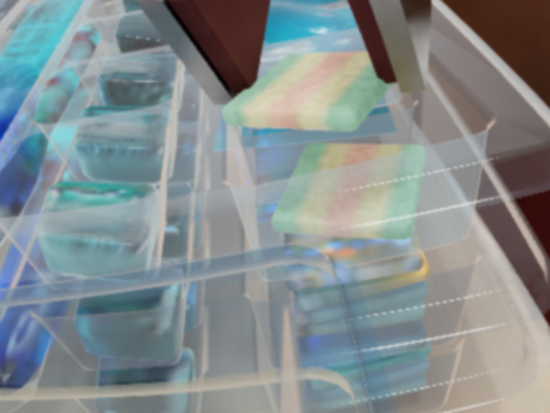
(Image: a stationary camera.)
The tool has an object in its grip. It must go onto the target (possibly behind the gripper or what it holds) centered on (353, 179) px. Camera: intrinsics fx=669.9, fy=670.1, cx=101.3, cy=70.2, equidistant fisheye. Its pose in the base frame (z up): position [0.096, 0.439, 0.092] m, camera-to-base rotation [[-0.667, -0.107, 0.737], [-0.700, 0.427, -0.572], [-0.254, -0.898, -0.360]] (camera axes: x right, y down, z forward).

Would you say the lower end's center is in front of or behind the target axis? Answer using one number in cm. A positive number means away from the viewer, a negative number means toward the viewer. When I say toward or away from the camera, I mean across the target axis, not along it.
0.11

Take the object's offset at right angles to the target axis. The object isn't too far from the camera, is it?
Yes, it is.

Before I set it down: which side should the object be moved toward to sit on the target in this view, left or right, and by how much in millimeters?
Right, 3.7 millimeters

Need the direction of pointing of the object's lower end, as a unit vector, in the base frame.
[-0.09, 0.05, -0.99]

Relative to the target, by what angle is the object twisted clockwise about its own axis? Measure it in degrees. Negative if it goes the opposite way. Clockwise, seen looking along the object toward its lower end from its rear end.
11.7

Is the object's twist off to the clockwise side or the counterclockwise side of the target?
clockwise

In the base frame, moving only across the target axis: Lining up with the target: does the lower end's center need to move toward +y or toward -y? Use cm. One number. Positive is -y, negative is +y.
0.10

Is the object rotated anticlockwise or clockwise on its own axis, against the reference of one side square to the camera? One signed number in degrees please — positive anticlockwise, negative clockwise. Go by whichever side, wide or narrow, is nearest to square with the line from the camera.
-29.3

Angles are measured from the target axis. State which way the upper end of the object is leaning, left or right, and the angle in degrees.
Left, 3.2 degrees

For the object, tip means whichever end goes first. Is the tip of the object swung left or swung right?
It's swung right.

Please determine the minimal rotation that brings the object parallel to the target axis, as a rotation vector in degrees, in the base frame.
[-3, -5, 0]

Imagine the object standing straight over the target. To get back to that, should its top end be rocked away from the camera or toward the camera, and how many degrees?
Toward the camera, 5.0 degrees.
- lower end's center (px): (319, 96)
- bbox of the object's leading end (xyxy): [222, 67, 408, 133]
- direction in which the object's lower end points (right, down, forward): [0.28, 0.92, 0.26]
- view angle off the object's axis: 67.9 degrees
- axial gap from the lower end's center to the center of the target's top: 1.42 cm
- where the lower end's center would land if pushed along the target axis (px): (329, 178)
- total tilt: 5.9 degrees
